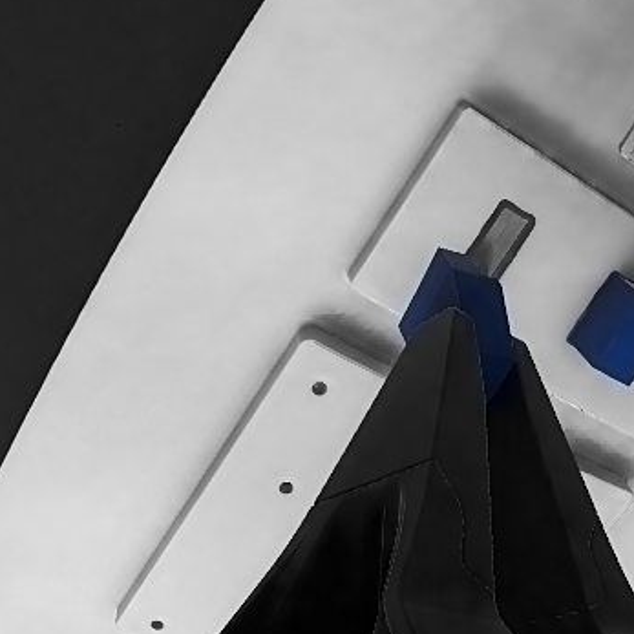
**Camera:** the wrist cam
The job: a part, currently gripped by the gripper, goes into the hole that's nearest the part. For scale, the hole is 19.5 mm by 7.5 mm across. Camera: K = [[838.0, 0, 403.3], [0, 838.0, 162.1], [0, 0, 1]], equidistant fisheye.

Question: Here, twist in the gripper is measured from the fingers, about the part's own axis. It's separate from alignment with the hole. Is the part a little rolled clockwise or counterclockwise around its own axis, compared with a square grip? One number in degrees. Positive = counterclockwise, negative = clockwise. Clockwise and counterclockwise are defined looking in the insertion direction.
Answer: 12.9
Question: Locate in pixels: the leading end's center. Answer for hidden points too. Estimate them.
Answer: (433, 291)
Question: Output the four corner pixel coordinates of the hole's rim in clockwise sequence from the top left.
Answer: (504, 206), (529, 222), (483, 289), (458, 275)
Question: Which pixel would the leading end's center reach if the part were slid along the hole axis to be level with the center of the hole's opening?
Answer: (400, 235)
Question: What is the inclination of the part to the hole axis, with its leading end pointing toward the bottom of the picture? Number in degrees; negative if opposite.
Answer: -12.1
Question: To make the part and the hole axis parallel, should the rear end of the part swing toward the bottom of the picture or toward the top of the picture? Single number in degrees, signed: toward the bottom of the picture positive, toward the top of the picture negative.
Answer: -12.1
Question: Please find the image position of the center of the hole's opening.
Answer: (494, 248)
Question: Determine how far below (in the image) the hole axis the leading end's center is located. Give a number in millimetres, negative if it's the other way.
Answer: -4.5
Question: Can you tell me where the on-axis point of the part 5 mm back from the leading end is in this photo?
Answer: (441, 306)
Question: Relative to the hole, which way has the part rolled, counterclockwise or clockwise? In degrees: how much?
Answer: Counterclockwise, 11.2°
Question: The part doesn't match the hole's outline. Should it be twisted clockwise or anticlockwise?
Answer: clockwise
